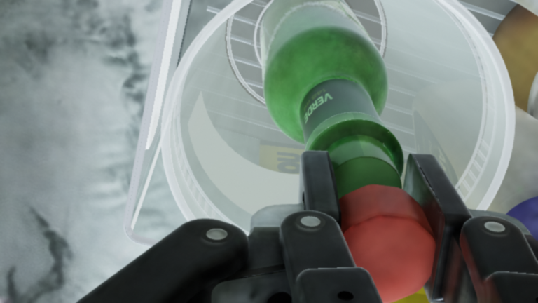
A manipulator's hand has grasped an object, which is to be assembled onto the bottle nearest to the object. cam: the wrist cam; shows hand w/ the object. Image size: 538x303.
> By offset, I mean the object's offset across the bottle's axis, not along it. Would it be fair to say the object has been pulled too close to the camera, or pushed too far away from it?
pushed
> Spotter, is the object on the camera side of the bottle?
No
